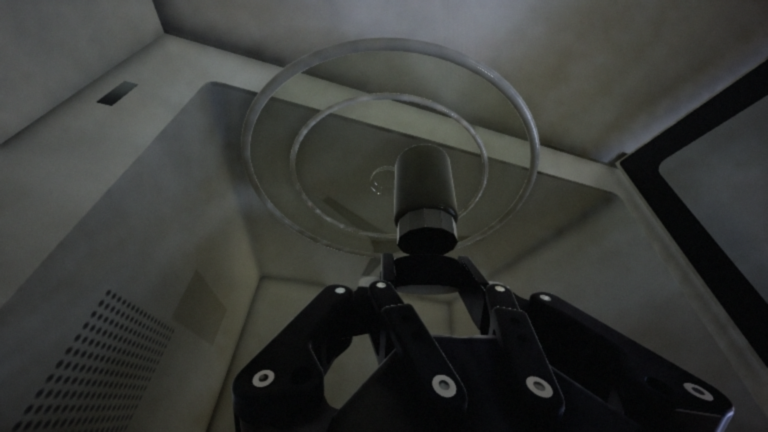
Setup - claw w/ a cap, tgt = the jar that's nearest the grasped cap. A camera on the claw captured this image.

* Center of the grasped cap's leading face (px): x=424, y=262
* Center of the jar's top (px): x=427, y=243
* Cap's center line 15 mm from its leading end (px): x=425, y=286
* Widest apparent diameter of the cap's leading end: 69 px
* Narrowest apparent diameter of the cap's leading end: 17 px
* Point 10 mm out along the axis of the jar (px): x=428, y=258
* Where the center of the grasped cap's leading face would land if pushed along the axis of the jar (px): x=424, y=251
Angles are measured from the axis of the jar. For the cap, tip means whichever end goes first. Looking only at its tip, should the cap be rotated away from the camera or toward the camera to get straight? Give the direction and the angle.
Away from the camera, 12°
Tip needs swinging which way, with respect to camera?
Away from the camera.
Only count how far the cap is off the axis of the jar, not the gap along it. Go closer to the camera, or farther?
Closer.
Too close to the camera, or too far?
Too far.
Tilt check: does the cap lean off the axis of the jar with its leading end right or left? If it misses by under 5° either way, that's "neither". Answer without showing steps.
neither
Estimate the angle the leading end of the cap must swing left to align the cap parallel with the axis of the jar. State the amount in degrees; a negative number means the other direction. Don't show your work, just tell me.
1
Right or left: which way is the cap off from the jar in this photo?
It's off to the left.
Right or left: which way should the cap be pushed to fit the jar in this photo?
It should be pushed to the right.
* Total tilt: 12°
